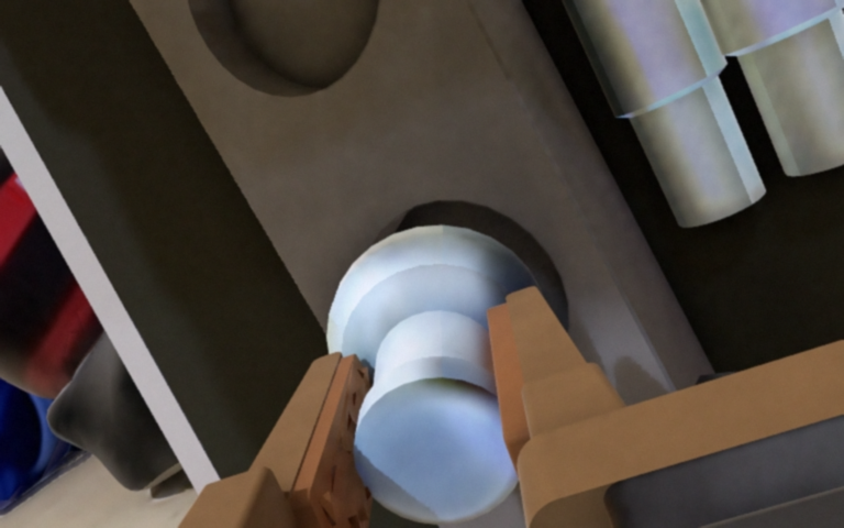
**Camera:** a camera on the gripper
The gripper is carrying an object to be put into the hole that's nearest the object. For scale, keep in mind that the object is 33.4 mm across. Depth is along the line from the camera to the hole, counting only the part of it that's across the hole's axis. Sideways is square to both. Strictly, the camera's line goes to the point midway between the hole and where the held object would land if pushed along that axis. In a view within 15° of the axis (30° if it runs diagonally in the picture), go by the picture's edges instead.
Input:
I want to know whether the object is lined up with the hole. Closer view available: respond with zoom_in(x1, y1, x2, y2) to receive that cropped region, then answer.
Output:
zoom_in(210, 48, 690, 528)
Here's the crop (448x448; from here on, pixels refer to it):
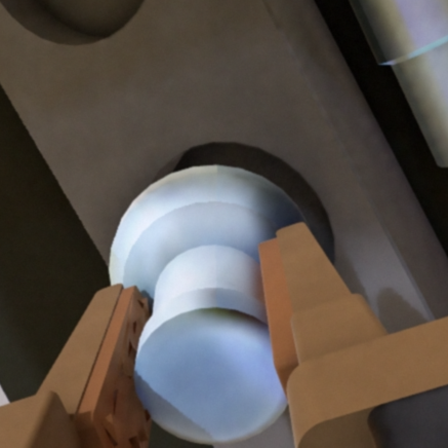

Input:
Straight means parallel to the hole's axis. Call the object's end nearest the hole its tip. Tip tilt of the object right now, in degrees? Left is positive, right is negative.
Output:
+17°

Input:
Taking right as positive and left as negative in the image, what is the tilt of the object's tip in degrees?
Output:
-17°

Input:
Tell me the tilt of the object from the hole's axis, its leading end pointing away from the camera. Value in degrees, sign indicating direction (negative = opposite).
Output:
15

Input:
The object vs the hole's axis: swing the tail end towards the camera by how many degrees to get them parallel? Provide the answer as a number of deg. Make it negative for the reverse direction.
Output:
-15

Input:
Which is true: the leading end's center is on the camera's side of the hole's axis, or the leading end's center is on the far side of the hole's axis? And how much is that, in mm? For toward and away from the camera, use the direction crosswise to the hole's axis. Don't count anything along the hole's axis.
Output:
Far side, 0.5 mm
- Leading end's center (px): (213, 262)
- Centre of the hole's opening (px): (232, 240)
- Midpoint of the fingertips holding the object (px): (213, 297)
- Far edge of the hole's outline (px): (178, 301)
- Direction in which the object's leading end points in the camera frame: [0.02, -0.34, 0.94]
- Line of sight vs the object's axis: 25 degrees
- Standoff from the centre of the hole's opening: 8.3 mm
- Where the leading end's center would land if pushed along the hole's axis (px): (230, 242)
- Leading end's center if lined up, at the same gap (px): (215, 260)
